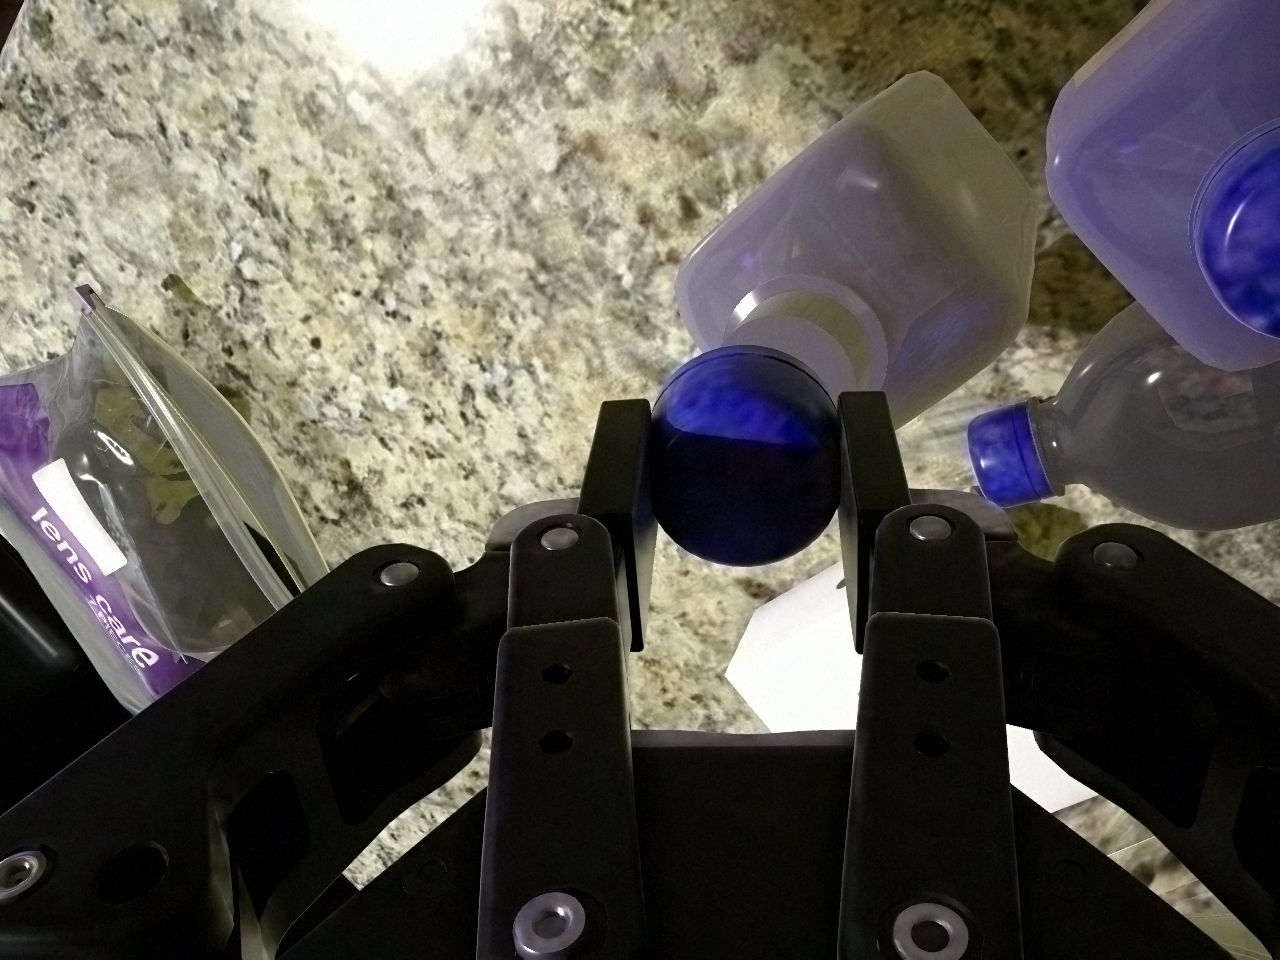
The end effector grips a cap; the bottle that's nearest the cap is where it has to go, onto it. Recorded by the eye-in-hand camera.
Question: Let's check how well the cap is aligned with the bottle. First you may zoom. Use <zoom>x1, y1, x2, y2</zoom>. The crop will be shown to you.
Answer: <zoom>630, 240, 990, 600</zoom>
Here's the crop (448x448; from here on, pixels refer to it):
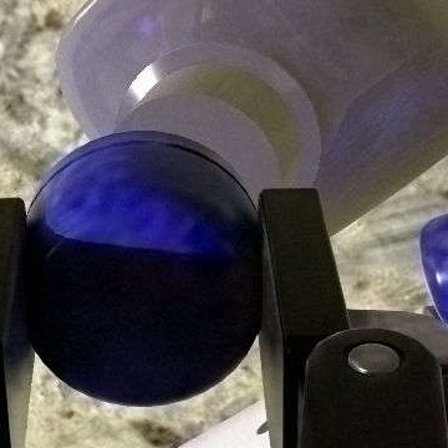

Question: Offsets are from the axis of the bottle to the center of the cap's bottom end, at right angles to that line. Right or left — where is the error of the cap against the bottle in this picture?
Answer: Left

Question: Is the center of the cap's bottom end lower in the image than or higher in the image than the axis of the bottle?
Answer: Lower

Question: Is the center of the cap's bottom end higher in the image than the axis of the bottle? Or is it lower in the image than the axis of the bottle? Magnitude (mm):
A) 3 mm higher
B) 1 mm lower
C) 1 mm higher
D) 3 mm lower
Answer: B

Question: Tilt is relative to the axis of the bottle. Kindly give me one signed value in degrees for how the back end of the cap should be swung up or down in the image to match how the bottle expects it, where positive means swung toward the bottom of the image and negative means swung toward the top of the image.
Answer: -5°

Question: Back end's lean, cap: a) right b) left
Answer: a

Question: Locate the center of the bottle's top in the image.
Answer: (189, 182)

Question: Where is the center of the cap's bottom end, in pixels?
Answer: (141, 238)

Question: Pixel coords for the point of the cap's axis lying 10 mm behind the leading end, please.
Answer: (141, 276)

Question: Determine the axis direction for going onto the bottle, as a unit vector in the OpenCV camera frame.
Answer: [0.33, -0.41, 0.85]

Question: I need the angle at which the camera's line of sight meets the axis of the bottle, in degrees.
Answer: 24°

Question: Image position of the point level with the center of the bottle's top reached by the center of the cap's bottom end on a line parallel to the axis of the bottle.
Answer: (175, 188)

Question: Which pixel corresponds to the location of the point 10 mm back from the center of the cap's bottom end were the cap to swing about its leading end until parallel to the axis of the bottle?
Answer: (121, 268)
